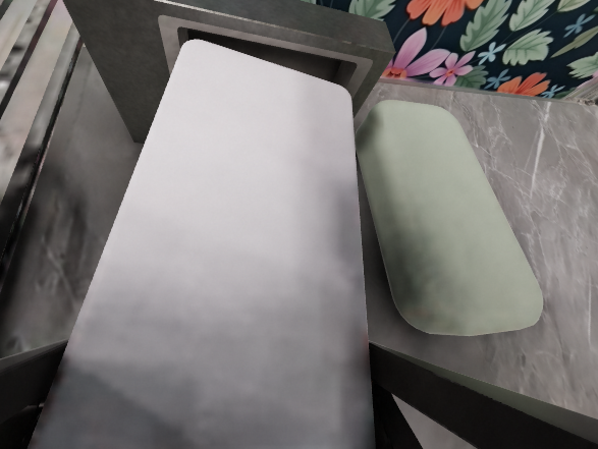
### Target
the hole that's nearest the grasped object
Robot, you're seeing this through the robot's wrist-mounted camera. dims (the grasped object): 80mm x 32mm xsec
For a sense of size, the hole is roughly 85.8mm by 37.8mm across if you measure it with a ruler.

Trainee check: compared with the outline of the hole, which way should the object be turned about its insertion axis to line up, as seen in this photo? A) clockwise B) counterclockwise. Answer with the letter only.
B

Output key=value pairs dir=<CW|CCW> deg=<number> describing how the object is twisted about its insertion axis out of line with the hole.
dir=CW deg=4

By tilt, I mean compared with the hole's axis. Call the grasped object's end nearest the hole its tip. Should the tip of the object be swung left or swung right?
It should be swung left.

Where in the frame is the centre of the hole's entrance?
(268, 81)

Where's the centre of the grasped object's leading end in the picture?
(268, 89)

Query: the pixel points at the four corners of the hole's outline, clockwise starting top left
(176, 25), (358, 63), (330, 118), (188, 97)

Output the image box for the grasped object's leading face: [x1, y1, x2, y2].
[194, 35, 346, 127]

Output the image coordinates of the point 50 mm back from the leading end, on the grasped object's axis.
(257, 170)

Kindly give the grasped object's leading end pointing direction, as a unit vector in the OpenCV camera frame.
[0.07, -0.91, 0.42]

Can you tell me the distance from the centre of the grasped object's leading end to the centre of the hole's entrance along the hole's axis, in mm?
6.5 mm

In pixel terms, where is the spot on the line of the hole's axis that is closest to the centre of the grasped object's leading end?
(268, 89)

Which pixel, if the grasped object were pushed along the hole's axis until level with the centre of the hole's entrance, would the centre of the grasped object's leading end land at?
(268, 81)

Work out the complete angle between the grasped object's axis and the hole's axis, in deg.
5 degrees
